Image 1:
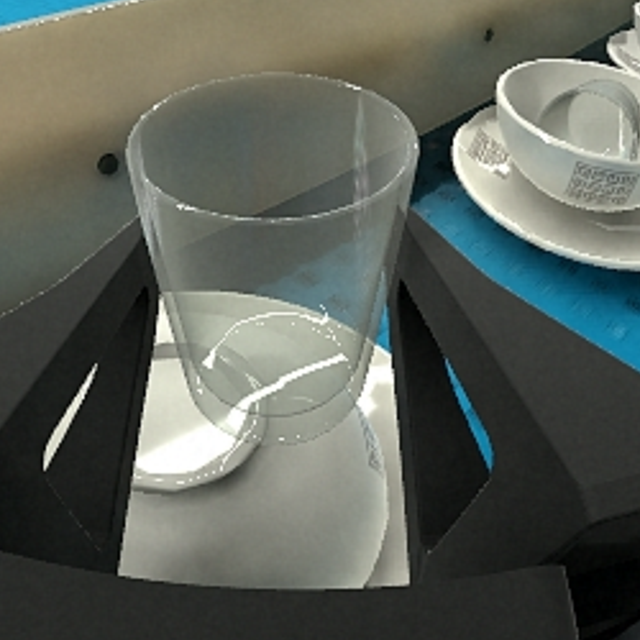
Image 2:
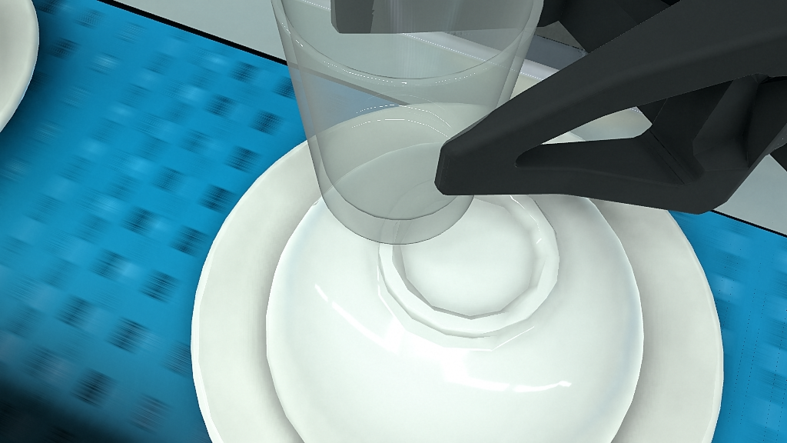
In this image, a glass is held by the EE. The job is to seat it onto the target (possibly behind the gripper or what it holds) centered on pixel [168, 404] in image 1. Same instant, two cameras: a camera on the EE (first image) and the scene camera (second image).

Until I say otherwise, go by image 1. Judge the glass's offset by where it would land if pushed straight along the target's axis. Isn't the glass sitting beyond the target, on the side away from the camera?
Yes
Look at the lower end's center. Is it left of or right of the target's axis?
Right
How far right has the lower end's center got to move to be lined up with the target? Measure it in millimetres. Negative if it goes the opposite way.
-25.3
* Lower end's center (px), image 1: [276, 377]
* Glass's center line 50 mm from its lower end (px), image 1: [274, 211]
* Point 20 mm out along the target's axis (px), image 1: [157, 352]
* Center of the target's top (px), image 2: [469, 246]
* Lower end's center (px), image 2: [397, 179]
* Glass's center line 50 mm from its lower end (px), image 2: [403, 43]
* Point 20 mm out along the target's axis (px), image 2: [479, 205]
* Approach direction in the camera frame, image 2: [-0.02, 0.50, 0.87]
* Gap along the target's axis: 2.7 mm
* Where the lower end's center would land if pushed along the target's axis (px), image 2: [397, 185]
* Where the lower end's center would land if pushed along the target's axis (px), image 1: [275, 384]
